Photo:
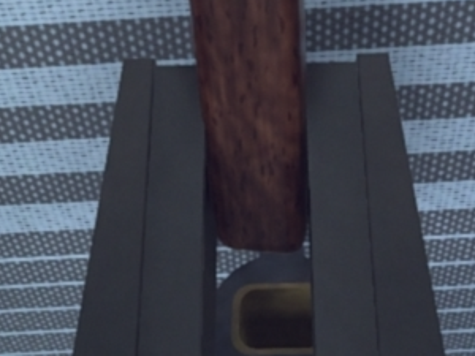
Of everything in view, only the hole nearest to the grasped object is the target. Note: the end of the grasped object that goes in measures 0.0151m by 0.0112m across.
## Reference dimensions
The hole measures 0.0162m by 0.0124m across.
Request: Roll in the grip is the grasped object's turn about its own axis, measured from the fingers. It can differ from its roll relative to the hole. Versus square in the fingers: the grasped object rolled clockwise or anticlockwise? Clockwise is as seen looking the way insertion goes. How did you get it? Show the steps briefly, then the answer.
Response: Across its leading end, its midline runs from (223, 232) to (304, 239)
Square in the fingers, that would run from (223, 236) to (304, 234)
So it's rolled about 8° clockwise
Answer: Clockwise
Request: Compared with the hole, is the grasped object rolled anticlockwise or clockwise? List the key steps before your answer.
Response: Across its leading end, its midline runs from (223, 232) to (304, 239)
Matched to the hole, that would run from (223, 236) to (304, 234)
So it's rolled about 8° clockwise
Answer: Clockwise
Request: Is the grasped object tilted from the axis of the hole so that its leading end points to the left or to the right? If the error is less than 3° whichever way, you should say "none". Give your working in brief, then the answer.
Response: Leading end at (263, 235)
30 mm back along its center line: (254, 97)
If it were straight, that would be at (253, 109)
The difference has a component of 2.1 px to the right
At about 7.04 px/mm, that's 2.1 / 7.04 = 0.3 mm
Its rear end leans asin(0.3 / 30) = 1° that way, so its leading end points to the left
Answer: none
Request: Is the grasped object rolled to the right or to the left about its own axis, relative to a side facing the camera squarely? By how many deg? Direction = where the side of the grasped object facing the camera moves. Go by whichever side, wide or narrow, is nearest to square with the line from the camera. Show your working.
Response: Across its leading end, its midline runs from (223, 232) to (304, 239)
Square to the camera, that would run from (222, 238) to (304, 232)
So it's rolled about 11° to the left
Answer: Left, 11°
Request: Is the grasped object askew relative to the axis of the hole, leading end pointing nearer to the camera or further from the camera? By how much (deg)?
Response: Nearer, 5°
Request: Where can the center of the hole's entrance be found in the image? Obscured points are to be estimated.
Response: (282, 317)
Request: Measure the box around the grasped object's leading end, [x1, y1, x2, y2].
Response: [221, 213, 305, 259]
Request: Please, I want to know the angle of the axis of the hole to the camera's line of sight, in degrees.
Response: 30°
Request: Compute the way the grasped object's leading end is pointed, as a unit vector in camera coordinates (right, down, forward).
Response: [0.04, 0.81, 0.59]
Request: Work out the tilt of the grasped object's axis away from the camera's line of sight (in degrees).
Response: 40°
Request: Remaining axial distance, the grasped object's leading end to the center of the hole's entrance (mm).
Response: 26.1 mm
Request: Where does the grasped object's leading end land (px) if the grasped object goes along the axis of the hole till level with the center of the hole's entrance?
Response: (270, 317)
